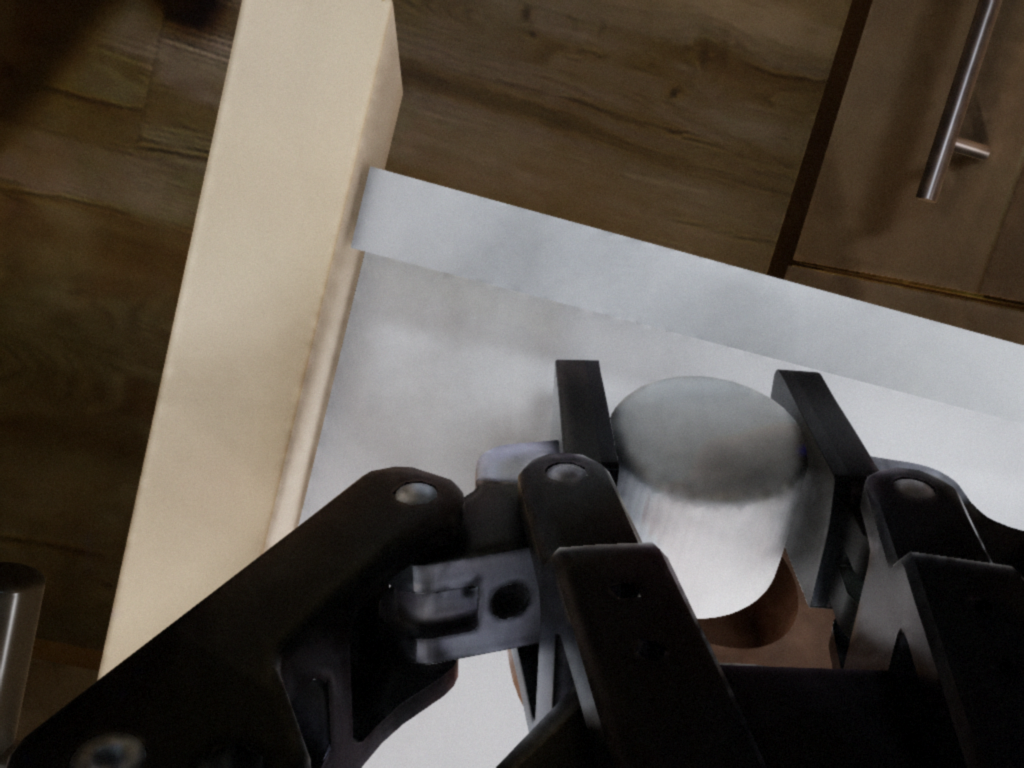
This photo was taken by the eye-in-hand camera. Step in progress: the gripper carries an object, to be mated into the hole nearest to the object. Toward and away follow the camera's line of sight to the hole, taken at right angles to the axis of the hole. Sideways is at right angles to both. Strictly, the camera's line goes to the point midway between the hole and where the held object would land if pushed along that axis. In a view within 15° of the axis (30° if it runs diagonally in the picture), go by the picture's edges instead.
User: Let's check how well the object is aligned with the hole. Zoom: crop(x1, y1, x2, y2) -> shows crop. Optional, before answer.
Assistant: crop(440, 338, 870, 768)
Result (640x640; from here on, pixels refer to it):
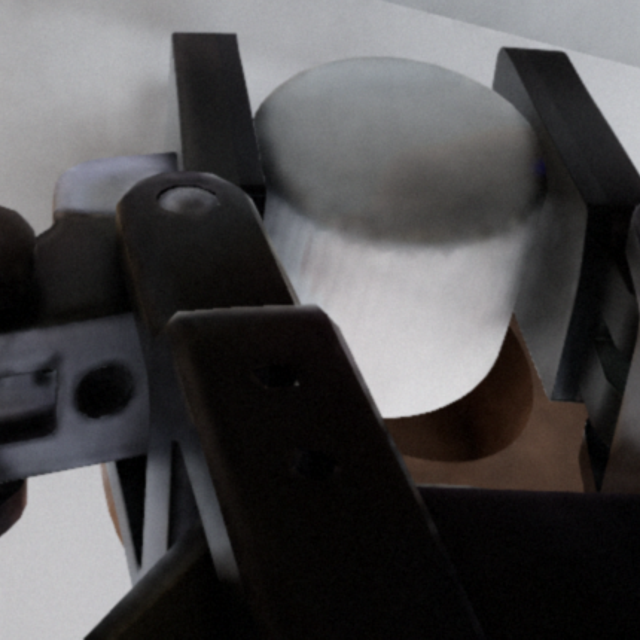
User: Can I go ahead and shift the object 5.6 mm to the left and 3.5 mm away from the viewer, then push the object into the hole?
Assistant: Not yet. That move goes the wrong way. Swing the object's tail end 12.0 degrees to the right and 6.7 degrees away from the viewer, pivoting on its leading end. Move the object 5.6 mm to the right and 3.5 mm away from the viewer. Then guide it straight in.
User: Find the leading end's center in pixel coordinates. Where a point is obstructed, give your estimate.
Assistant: (359, 305)
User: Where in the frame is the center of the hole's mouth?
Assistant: (399, 340)
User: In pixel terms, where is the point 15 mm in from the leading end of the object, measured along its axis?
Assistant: (379, 202)
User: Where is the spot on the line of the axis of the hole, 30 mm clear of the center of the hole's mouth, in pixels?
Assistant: (514, 139)
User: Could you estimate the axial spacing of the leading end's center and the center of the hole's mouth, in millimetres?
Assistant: 4.5 mm
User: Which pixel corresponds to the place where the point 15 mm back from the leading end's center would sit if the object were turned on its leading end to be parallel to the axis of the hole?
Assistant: (413, 205)
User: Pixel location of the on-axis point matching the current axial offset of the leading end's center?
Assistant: (414, 313)
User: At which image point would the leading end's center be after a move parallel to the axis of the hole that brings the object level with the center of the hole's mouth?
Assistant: (344, 332)
